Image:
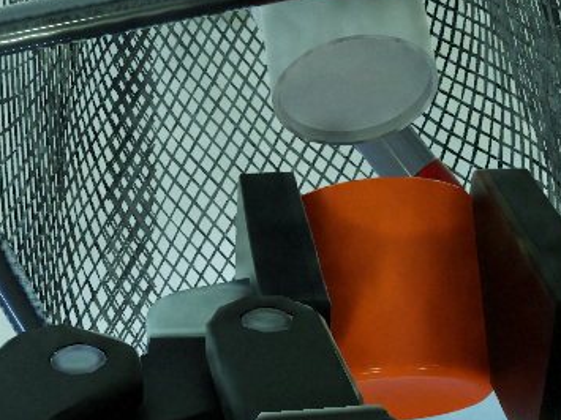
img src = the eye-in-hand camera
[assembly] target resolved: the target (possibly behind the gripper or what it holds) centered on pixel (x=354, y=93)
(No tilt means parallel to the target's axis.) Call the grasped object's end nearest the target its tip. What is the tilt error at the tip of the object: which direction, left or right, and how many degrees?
Right, 4.1°

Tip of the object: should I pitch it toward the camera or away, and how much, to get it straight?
Away, 13.1°
